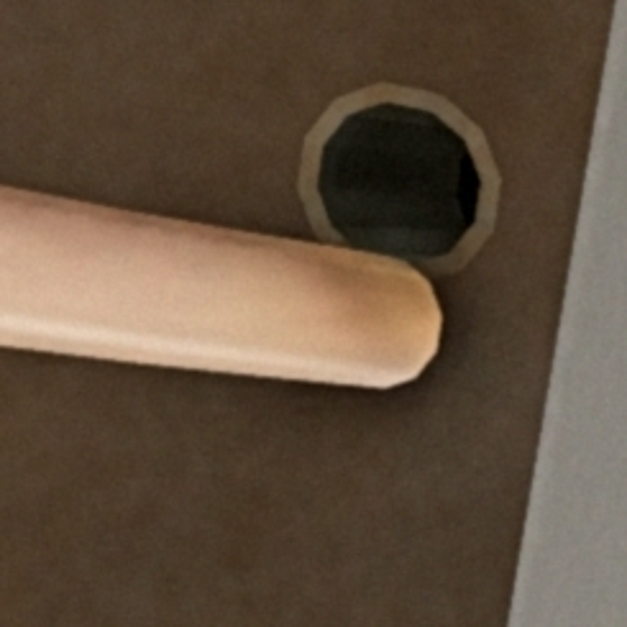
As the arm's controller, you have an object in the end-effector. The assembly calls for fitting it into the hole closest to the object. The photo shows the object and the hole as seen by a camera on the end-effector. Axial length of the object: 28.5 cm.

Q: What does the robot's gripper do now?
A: Swing the object's tail end 3.3° down in the image and 5.1° closer to the camera, pivoting on its leading end. Move the object 9.2 mm up in the image. Then guide it straight in.
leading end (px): [381, 320]
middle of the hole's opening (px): [397, 183]
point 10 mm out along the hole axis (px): [349, 179]
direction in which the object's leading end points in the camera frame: [0.50, 0.22, 0.84]
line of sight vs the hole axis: 18.5°
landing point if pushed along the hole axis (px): [399, 319]
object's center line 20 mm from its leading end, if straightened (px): [277, 323]
